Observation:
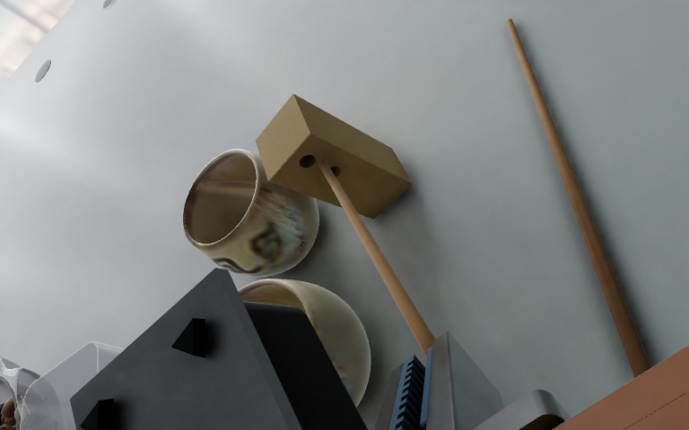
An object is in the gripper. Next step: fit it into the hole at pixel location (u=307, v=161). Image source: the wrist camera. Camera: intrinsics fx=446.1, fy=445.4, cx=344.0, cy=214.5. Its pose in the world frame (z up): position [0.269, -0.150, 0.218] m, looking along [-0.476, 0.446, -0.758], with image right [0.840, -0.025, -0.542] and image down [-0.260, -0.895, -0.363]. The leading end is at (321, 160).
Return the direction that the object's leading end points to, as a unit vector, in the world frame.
[-0.46, 0.89, -0.07]
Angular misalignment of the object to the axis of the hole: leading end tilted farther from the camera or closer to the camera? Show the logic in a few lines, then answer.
Leading end at (321, 160)
50 mm back along its center line: (361, 229)
If it were straight, that would be at (355, 240)
The difference has a component of 7.1 px closer to the camera
At about 1.3 px/mm, that's 7.1 / 1.3 = 5.5 mm
Its rear end leans asin(5.5 / 50) = 6° that way, so its leading end points farther from the camera
Final answer: farther
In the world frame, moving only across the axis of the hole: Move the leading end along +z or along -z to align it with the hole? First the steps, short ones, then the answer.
Move right ≈ -6.1 mm, along [0.87, 0.33, -0.37]
Move farther from the camera ≈ -1.1 mm, along [-0.35, -0.13, -0.93]
z: -6.1 × -0.37 + -1.1 × -0.93 = 3.3 mm
Final answer: +z
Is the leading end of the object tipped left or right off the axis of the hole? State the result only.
left
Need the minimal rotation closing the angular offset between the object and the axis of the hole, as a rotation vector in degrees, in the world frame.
[4, 1, -6]
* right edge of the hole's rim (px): (315, 158)
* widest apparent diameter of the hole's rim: 17 px
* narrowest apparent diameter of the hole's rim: 12 px
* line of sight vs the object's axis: 41°
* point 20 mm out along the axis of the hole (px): (319, 190)
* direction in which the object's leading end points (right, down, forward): [-0.37, -0.65, 0.67]
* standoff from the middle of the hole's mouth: 2.1 mm
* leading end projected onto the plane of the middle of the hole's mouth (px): (319, 158)
